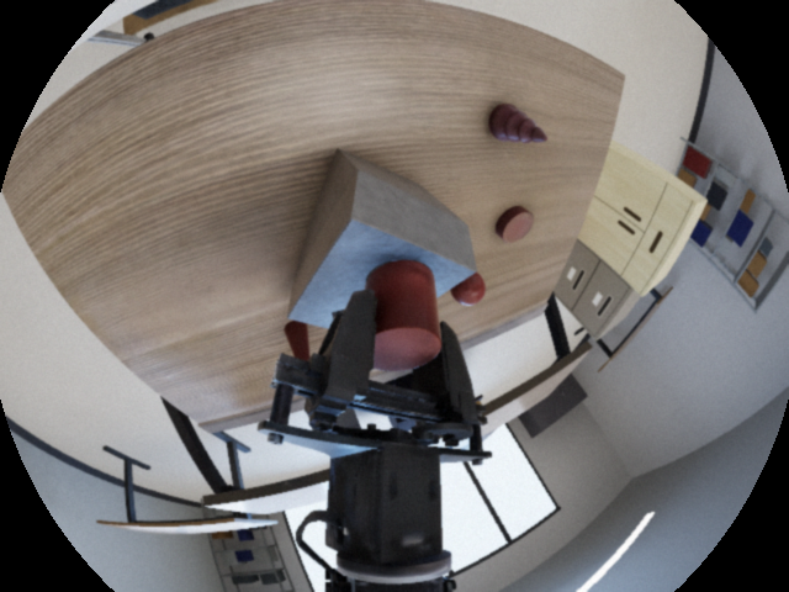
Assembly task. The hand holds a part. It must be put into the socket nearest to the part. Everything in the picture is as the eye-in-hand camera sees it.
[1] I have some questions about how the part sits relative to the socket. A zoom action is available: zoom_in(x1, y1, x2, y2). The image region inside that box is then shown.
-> zoom_in(300, 200, 500, 400)
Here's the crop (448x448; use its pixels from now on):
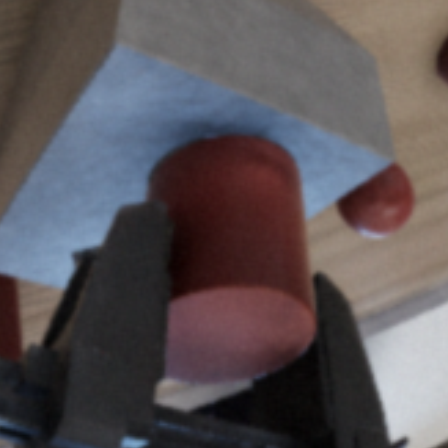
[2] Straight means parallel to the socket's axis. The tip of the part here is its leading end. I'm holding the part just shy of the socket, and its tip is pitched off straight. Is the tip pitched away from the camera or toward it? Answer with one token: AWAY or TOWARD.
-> AWAY
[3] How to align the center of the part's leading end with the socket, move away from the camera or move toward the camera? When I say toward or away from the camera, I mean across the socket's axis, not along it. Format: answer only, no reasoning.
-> away
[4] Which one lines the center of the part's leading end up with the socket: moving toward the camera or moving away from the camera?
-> away
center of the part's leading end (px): [222, 195]
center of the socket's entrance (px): [221, 181]
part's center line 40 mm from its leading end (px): [225, 341]
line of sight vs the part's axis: 47 degrees
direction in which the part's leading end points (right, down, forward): [-0.01, -0.75, 0.66]
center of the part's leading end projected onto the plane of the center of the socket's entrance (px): [221, 166]
